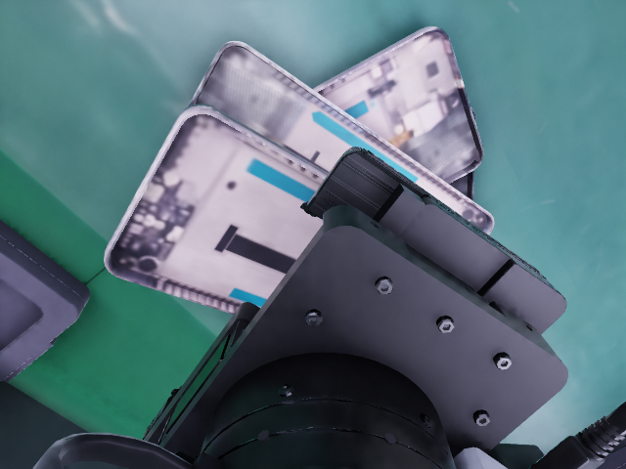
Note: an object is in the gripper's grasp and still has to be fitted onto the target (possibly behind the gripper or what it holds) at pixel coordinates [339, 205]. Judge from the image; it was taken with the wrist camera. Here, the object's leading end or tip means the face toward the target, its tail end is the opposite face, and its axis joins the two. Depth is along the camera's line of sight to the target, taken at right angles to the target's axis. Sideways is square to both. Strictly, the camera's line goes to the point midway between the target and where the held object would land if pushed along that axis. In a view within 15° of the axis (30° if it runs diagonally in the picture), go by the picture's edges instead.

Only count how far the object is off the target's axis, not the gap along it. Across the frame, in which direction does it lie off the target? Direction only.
left
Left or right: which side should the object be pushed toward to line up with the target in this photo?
right
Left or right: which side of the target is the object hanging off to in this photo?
left
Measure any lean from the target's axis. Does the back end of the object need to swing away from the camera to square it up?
No
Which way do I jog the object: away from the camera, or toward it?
toward
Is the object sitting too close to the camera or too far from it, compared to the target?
Too far
